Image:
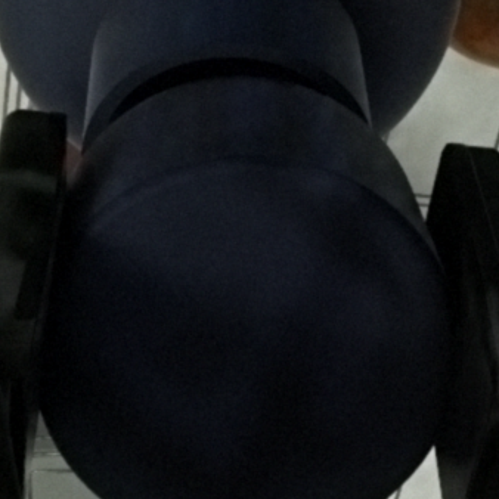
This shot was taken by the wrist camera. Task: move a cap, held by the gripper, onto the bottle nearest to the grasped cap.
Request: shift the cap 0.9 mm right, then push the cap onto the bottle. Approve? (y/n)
No. That move goes the wrong way. Tilt the cap's rear end 18° farther from the camera, pivoting on its leading end. Shift the cap 0.9 mm left. Then push it straight on.
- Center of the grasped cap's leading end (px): (237, 248)
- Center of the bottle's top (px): (228, 165)
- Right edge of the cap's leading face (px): (420, 241)
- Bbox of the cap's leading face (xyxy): [53, 72, 420, 413]
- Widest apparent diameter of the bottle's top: 295 px
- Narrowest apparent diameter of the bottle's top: 230 px
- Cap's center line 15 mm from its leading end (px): (242, 306)
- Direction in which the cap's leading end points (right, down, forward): [-0.02, -0.24, 0.97]
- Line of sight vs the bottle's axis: 39°
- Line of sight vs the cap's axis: 24°
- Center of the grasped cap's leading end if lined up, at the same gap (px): (230, 245)
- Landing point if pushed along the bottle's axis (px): (235, 168)
